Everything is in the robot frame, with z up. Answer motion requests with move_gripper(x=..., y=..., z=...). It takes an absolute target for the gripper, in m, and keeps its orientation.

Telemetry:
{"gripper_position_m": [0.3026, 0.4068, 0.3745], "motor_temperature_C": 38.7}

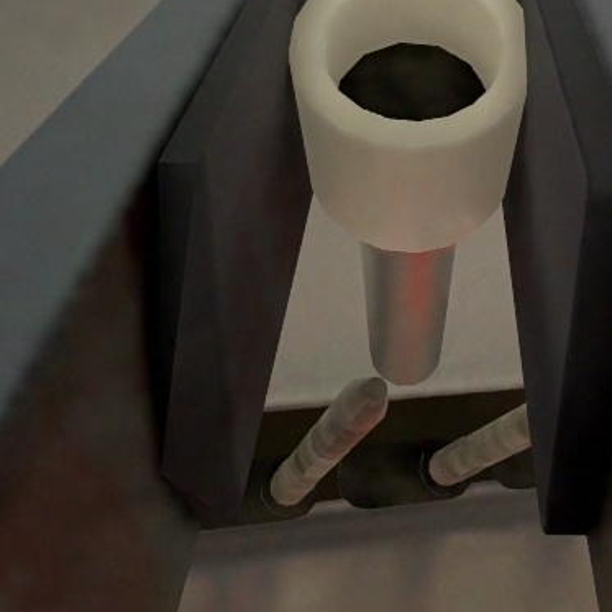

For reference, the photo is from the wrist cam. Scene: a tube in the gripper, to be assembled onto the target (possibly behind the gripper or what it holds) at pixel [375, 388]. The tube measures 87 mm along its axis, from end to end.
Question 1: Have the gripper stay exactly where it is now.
move_gripper(x=0.3026, y=0.4068, z=0.3745)

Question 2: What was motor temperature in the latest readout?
38.7 C
